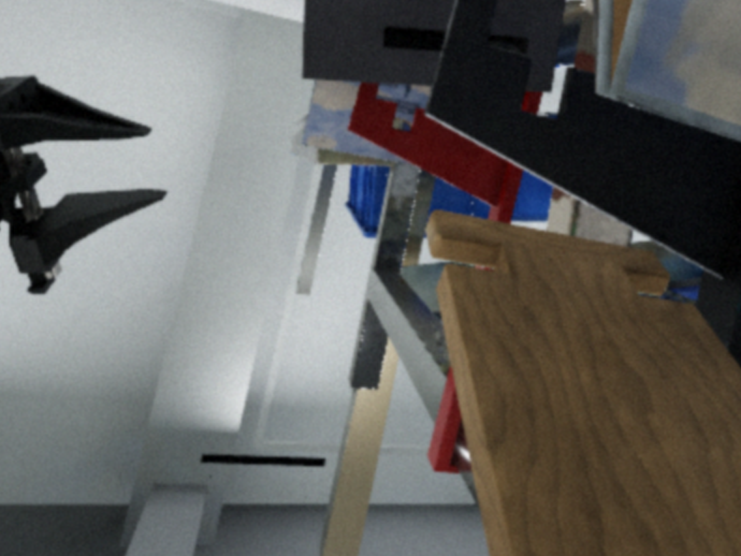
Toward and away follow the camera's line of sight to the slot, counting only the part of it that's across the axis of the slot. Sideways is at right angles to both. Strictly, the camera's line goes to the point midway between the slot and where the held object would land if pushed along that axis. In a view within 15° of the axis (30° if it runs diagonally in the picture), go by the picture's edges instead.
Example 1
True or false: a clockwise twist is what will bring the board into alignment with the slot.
False
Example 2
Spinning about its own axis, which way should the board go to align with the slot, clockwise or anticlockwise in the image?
It should go anticlockwise.
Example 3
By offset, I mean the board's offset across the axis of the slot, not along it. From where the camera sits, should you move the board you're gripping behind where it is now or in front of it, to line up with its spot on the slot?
In front
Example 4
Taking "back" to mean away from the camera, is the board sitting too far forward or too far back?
too far back
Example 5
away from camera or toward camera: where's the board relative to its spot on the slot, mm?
away from camera, 9.1 mm
